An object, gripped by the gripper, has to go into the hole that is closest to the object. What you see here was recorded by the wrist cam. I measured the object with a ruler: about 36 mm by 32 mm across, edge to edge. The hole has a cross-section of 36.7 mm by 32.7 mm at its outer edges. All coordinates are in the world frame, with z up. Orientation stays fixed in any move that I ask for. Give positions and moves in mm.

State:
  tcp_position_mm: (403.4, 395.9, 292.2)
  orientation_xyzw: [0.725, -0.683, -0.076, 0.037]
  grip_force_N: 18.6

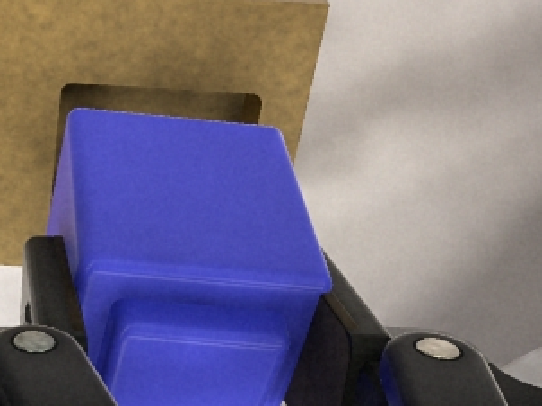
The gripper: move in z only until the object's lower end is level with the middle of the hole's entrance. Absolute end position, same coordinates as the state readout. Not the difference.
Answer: (403.4, 395.9, 276.9)
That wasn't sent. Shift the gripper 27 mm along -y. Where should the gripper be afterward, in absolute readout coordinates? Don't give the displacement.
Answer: (403.4, 368.9, 292.2)
